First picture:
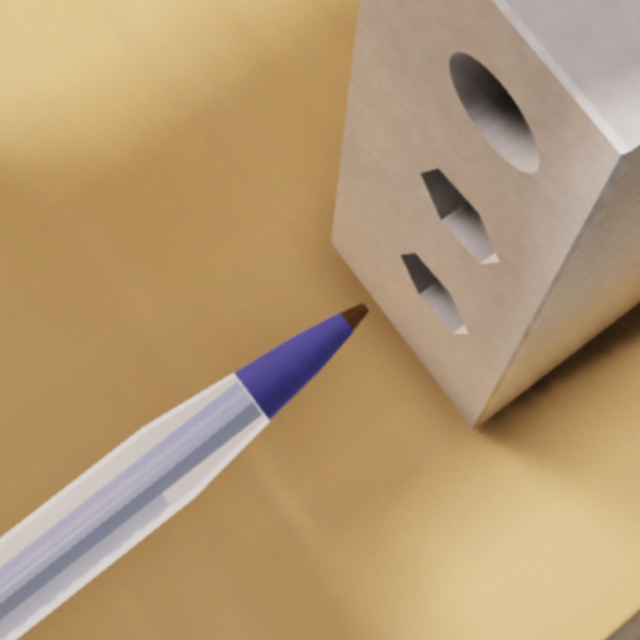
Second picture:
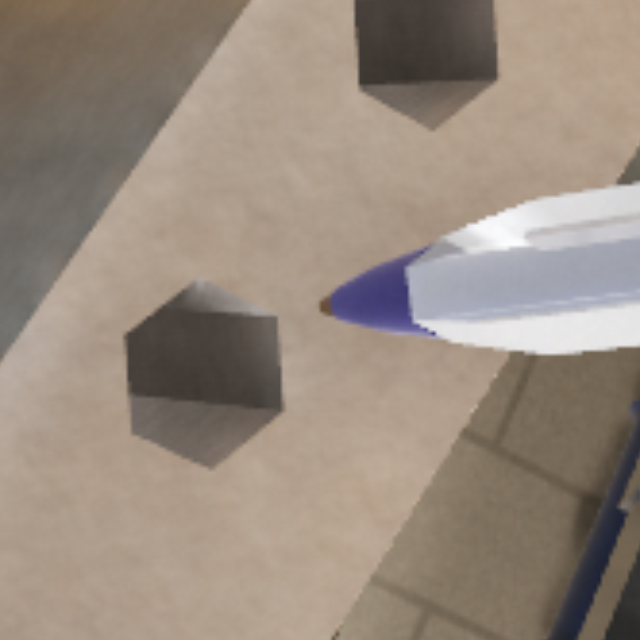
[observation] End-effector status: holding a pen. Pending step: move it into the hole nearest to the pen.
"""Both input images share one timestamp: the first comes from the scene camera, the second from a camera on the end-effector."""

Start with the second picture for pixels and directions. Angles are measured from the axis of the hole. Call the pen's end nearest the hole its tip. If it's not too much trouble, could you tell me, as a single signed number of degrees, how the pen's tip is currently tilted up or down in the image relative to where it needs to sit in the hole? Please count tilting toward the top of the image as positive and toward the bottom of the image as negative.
-6°
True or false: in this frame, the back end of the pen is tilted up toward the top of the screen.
True
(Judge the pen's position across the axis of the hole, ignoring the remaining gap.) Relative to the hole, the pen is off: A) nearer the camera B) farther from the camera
B
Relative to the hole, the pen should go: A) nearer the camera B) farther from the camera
A
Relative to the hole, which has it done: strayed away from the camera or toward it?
away
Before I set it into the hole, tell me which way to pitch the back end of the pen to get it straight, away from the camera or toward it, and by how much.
Toward the camera by 2°
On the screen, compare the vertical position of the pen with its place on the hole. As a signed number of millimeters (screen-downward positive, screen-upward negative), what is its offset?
-4.4 mm
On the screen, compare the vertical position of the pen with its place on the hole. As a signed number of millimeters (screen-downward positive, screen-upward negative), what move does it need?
+4.4 mm
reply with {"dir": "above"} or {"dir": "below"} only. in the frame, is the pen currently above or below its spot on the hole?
{"dir": "above"}
